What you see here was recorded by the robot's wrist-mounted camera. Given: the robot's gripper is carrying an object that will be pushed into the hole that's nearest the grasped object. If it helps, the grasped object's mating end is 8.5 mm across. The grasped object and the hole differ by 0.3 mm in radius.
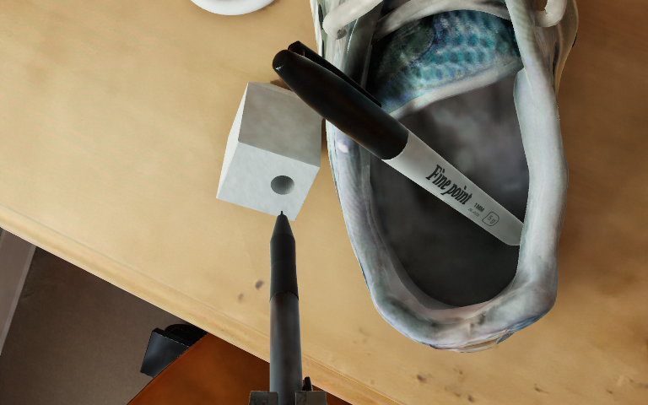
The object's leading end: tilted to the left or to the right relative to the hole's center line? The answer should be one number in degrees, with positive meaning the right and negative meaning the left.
-4

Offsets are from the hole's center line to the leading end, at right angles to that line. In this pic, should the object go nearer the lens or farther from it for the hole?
Nearer

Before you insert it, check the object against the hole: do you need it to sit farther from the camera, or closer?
Closer

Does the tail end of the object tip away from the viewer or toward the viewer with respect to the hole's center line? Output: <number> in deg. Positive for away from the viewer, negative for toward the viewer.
-6

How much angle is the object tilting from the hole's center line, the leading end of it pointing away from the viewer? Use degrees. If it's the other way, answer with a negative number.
+6

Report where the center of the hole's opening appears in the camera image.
[282, 185]

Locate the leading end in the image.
[281, 211]

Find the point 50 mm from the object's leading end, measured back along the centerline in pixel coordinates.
[286, 300]

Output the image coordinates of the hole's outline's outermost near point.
[283, 175]

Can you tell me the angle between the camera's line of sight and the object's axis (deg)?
34°

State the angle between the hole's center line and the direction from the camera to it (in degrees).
38°

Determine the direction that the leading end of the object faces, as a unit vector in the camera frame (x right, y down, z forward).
[-0.08, -0.54, 0.84]

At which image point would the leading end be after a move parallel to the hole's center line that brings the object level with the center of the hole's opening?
[283, 190]
